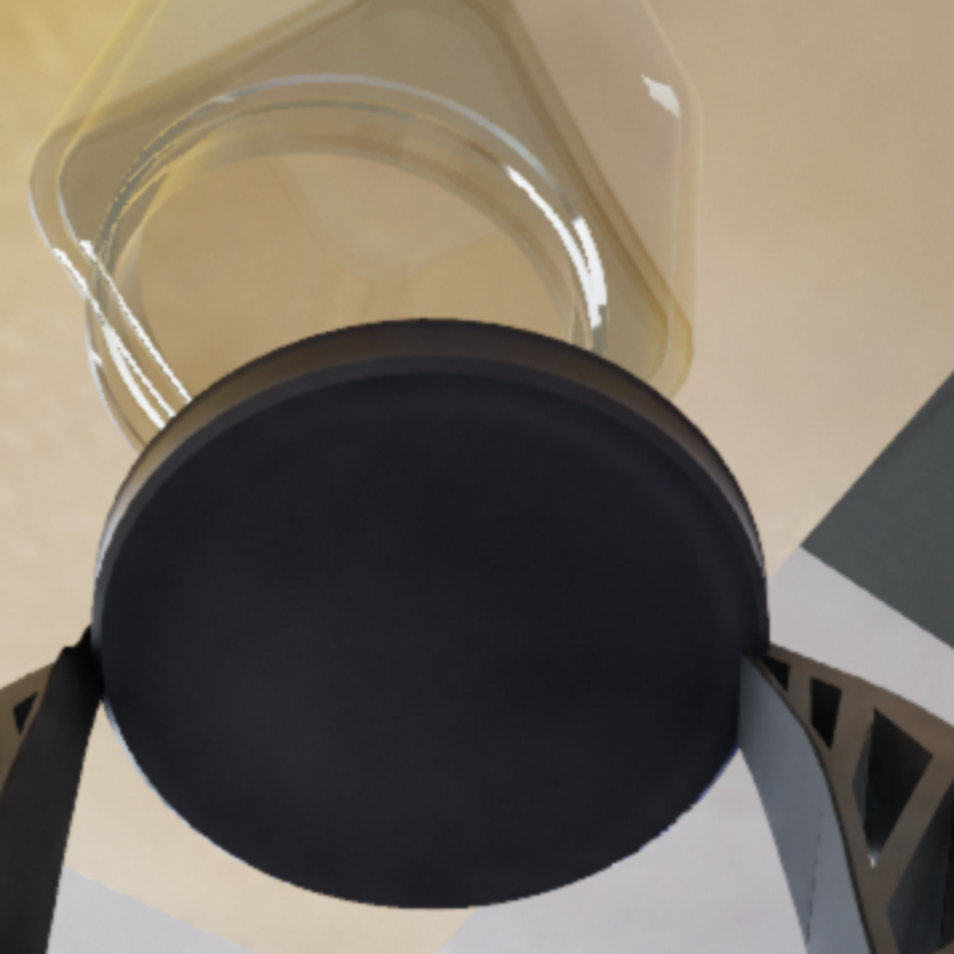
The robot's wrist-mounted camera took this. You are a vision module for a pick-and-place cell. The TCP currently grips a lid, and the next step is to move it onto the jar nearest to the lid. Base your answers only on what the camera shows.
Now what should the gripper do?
Tilt the lid's back end 6° left and 8° away from the camera, pivoting on its leading end. Move the lid 18.4 mm left. Then push it straight on.
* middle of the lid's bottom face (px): [430, 613]
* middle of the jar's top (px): [332, 366]
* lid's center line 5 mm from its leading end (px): [430, 640]
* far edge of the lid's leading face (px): [363, 862]
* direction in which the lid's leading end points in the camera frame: [0.00, -0.47, 0.88]
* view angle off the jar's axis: 35°
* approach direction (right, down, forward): [0.13, -0.56, 0.82]
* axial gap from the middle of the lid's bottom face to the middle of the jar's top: 38.4 mm
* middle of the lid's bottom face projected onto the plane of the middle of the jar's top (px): [470, 413]
